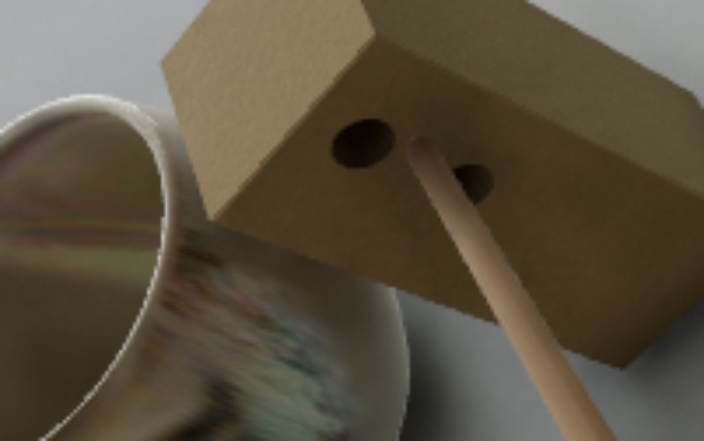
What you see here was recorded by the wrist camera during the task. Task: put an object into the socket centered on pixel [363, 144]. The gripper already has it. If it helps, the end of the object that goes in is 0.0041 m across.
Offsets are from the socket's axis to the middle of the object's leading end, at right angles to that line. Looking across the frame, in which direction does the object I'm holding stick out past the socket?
To the right.
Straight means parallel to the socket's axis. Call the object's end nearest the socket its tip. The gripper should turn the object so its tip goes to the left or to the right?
So the tip goes to the right.
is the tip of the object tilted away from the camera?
yes
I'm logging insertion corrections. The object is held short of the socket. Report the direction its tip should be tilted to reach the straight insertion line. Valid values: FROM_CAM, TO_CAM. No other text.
TO_CAM
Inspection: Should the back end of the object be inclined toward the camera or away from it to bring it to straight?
The back end should be inclined 6° away from the camera.
